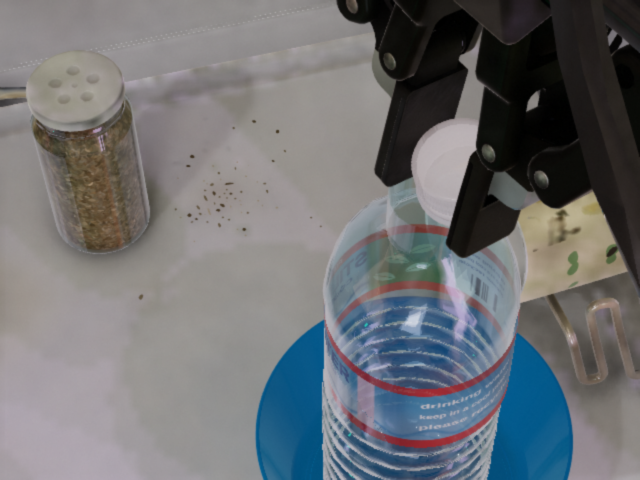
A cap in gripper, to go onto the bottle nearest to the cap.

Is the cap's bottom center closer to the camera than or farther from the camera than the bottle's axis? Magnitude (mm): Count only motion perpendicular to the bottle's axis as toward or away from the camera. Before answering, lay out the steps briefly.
Bottom at [465, 183], bottle at [429, 194]
Gap along the axis ≈ 14.1 mm
Pushed straight on, it lands at [462, 212]
Its miss has a component of 14.9 px closer to the camera
Scale that way ≈ 2.75 px/mm
Offset = 14.9 / 2.75 = 5.4 mm
=> 5.4 mm closer
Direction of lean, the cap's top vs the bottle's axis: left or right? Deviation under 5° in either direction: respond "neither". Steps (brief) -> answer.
Bottom at [465, 183]
10 mm back along its center line: [460, 166]
If it were straight, that would be at [467, 161]
The difference has a component of 6.5 px left
At about 3.61 px/mm, that's 6.5 / 3.61 = 1.8 mm
Its top leans asin(1.8 / 10) = 10° that way, so its bottom points right
=> left
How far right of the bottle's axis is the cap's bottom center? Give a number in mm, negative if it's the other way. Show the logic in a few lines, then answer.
Bottom at [465, 183], bottle at [429, 194]
Gap along the axis ≈ 14.1 mm
Pushed straight on, it lands at [462, 212]
Its miss has a component of 34.5 px right
Scale that way ≈ 3.43 px/mm
Offset = 34.5 / 3.43 = 10.1 mm
=> 10.1
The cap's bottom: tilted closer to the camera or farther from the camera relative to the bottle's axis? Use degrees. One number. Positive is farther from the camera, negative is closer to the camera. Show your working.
Bottom at [465, 183]
10 mm back along its center line: [460, 166]
If it were straight, that would be at [467, 161]
The difference has a component of 5.2 px closer to the camera
At about 2.83 px/mm, that's 5.2 / 2.83 = 1.8 mm
Its top leans asin(1.8 / 10) = 10° that way, so its bottom points farther from the camera
=> 10
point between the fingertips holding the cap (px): [441, 204]
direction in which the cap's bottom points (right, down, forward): [0.22, 0.42, 0.88]
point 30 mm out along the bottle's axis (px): [433, 130]
